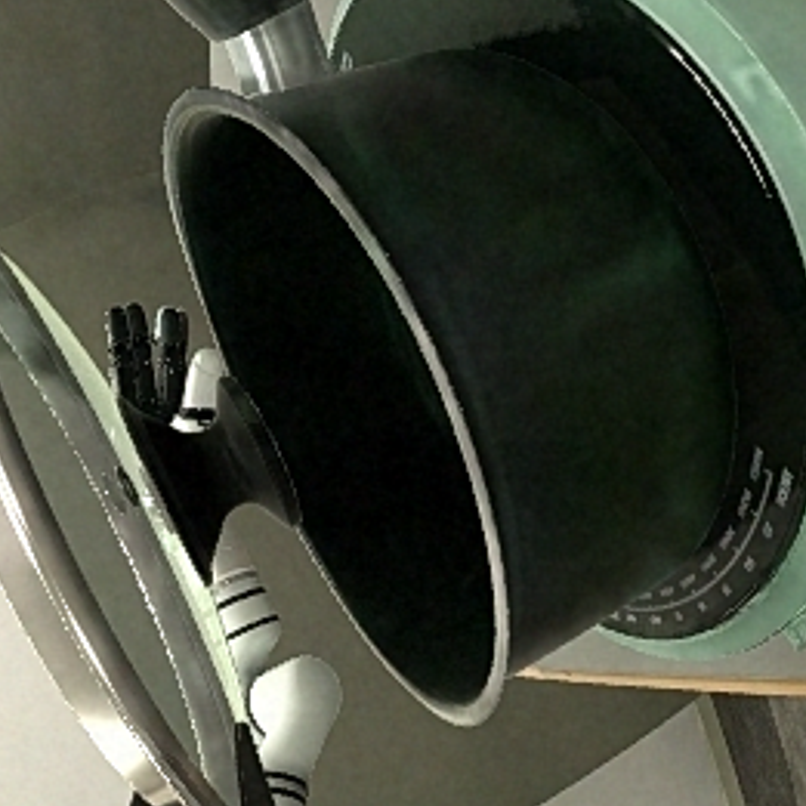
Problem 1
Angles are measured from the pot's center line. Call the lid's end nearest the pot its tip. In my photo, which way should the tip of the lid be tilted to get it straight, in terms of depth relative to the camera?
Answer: Away from the camera
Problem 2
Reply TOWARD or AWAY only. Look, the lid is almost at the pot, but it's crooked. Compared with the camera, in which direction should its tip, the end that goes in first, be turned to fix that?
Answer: AWAY
